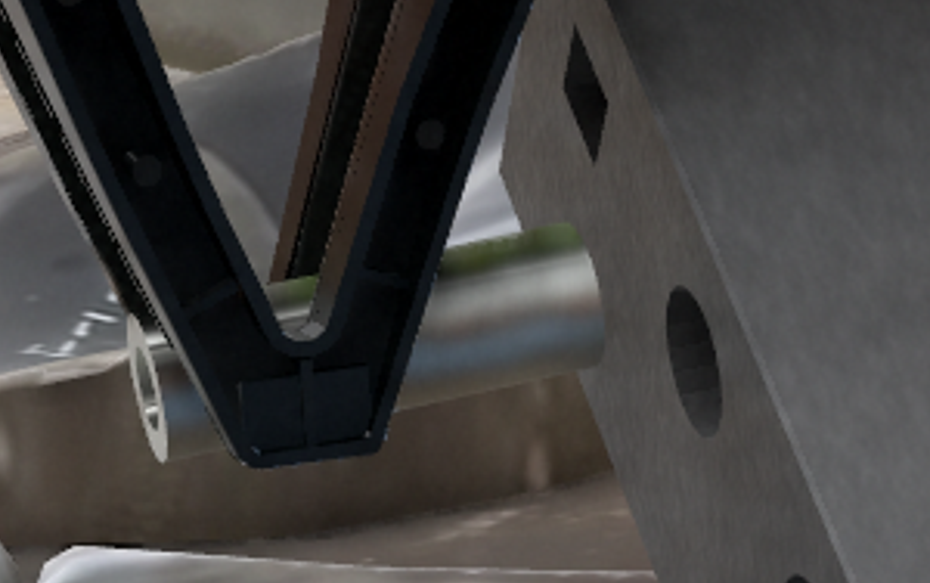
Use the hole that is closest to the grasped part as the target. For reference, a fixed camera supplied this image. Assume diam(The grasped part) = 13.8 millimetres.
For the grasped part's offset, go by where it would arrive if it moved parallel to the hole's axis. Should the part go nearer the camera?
Yes

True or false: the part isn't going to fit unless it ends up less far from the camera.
True

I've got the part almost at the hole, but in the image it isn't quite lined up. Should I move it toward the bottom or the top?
bottom

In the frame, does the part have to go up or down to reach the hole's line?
It has to go down in the frame.
